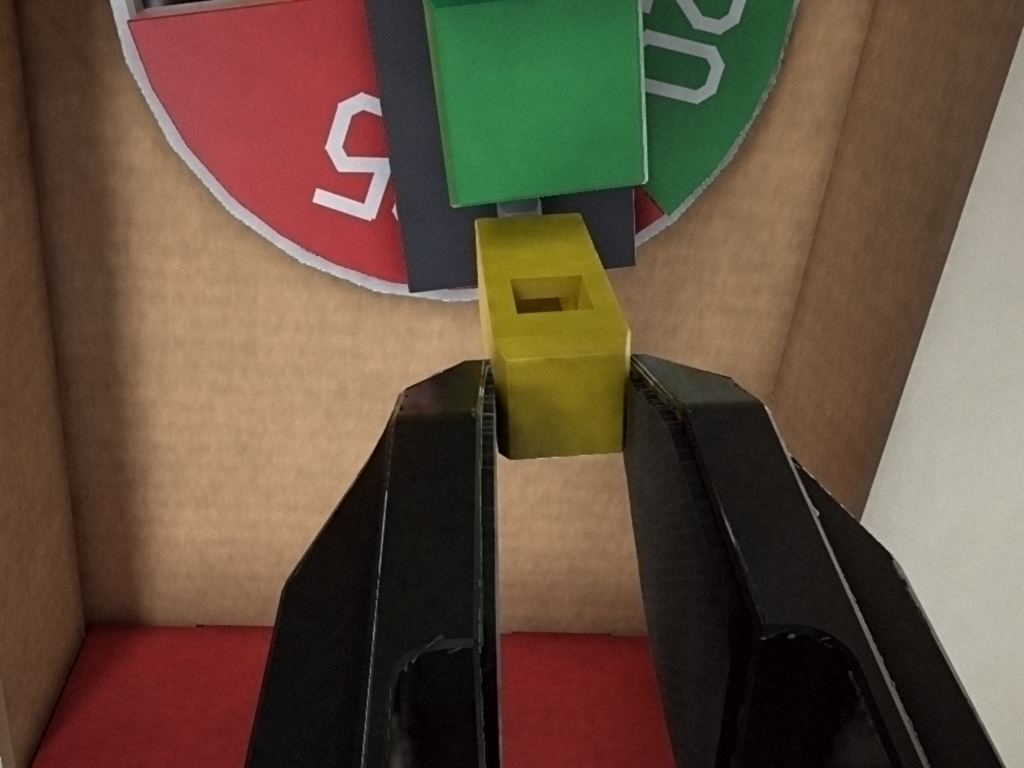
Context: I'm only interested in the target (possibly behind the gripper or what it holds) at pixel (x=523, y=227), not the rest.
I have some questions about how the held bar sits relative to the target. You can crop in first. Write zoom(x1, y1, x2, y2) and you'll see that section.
zoom(360, 100, 670, 410)
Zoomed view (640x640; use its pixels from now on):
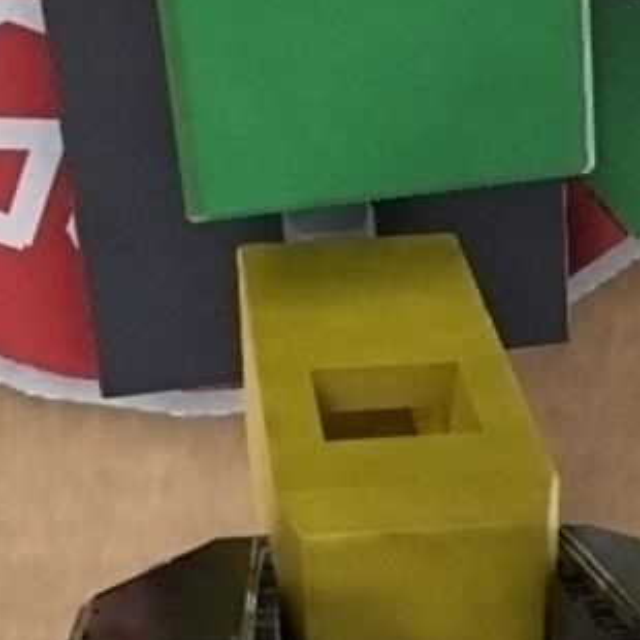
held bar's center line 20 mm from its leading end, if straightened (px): (385, 467)
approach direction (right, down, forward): [-0.09, -0.47, 0.88]
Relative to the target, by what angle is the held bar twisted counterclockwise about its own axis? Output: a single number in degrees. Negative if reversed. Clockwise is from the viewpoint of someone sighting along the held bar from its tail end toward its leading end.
-3.5
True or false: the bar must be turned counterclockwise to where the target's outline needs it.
True
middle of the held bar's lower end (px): (348, 339)
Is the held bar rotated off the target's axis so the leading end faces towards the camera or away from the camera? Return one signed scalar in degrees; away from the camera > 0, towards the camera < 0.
-0.6
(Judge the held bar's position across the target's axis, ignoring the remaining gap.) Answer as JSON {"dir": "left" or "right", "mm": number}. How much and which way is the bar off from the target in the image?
{"dir": "left", "mm": 1}
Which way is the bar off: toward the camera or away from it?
Toward the camera, 3 mm.
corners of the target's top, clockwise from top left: (295, 231), (371, 222), (377, 294), (302, 303)
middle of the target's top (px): (337, 263)
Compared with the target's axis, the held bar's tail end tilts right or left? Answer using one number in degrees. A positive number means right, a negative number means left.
-0.6
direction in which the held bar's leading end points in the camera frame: [-0.08, -0.48, 0.87]
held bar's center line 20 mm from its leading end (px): (383, 471)
